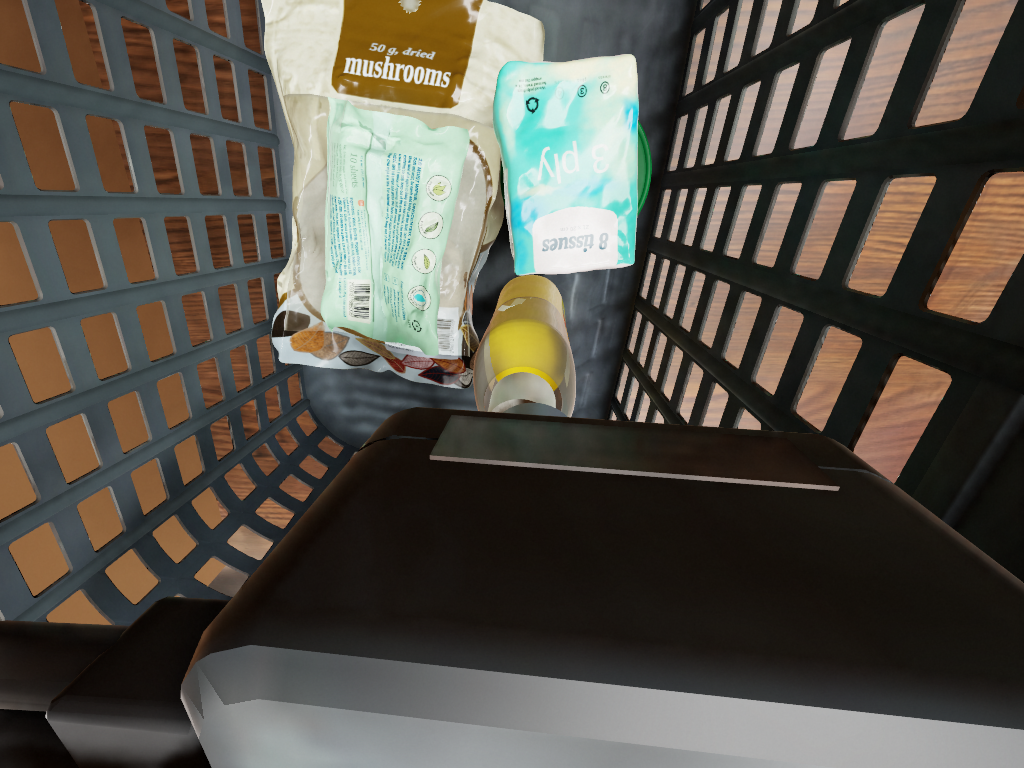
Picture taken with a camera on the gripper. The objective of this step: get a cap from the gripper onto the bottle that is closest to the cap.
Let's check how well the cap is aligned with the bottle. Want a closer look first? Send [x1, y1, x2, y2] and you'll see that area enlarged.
[470, 340, 650, 520]
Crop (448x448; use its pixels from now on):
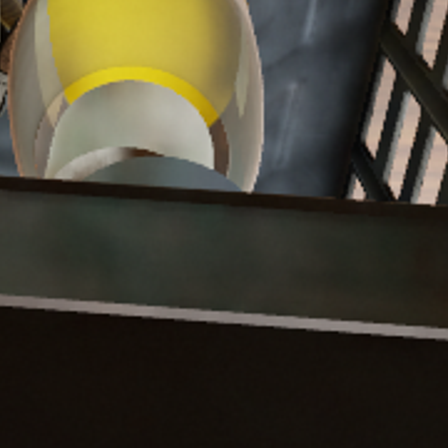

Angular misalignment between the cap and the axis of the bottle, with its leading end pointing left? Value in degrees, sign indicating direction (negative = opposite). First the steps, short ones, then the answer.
Leading end at (156, 256)
10 mm back along its center line: (155, 295)
If it were straight, that would be at (155, 294)
The difference has a component of 0.7 px right
At about 7.4 px/mm, that's 0.7 / 7.4 = 0.1 mm
Its back end leans asin(0.1 / 10) = 1° that way, so its leading end points left
Final answer: 1

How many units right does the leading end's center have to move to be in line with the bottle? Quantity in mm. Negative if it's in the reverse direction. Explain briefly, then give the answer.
Leading end at (156, 256), bottle at (124, 230)
Gap along the axis ≈ 3.2 mm
Pushed straight on, it lands at (157, 244)
Its miss has a component of 33.8 px right
Scale that way ≈ 6.83 px/mm
Offset = 33.8 / 6.83 = 4.9 mm
Final answer: -4.9

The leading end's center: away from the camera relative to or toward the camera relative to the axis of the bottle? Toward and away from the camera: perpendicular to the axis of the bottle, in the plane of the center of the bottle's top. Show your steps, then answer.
Leading end at (156, 256), bottle at (124, 230)
Gap along the axis ≈ 3.2 mm
Pushed straight on, it lands at (157, 244)
Its miss has a component of 11.9 px away from the camera
Scale that way ≈ 5.92 px/mm
Offset = 11.9 / 5.92 = 2.0 mm
Final answer: away

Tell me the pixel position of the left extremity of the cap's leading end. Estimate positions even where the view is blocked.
(45, 248)

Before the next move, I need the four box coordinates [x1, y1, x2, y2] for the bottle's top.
[34, 148, 214, 306]

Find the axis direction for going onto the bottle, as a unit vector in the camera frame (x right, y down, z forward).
[0.07, -0.40, 0.92]

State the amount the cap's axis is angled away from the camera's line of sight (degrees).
32

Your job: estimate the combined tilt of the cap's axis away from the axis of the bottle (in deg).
1
